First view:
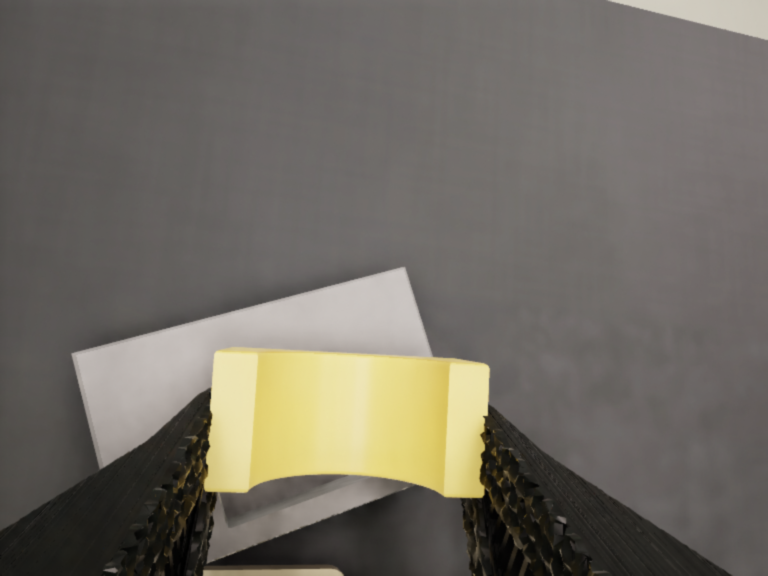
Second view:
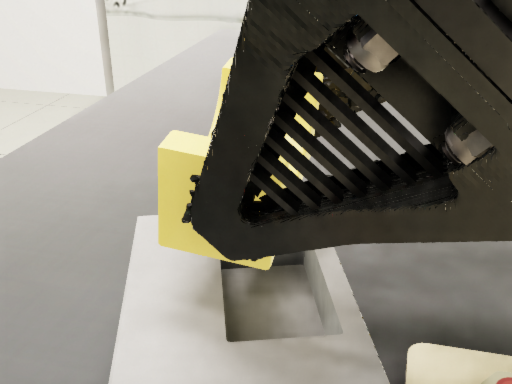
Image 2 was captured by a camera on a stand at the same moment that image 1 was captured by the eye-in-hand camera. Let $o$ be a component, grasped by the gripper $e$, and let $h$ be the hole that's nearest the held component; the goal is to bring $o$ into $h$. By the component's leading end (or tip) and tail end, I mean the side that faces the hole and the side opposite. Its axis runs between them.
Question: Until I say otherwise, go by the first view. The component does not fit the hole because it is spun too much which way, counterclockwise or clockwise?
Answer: clockwise
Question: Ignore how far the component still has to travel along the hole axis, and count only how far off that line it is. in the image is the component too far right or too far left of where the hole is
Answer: too far right
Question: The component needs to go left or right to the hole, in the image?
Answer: Left
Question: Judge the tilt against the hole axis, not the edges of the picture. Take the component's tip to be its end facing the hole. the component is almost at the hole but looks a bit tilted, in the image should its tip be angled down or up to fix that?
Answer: its tip should be angled down.
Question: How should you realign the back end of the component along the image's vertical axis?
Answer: Tilt it up
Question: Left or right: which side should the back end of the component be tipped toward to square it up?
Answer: Right
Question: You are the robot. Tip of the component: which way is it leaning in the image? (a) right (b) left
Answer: a
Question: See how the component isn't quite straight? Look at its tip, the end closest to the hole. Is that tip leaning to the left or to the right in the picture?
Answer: Right
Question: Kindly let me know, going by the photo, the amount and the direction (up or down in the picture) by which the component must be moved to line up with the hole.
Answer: Down, 8.6 mm
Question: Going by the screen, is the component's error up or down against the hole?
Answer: The error is up on the screen.
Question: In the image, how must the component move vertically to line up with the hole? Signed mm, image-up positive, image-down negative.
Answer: -8.6 mm
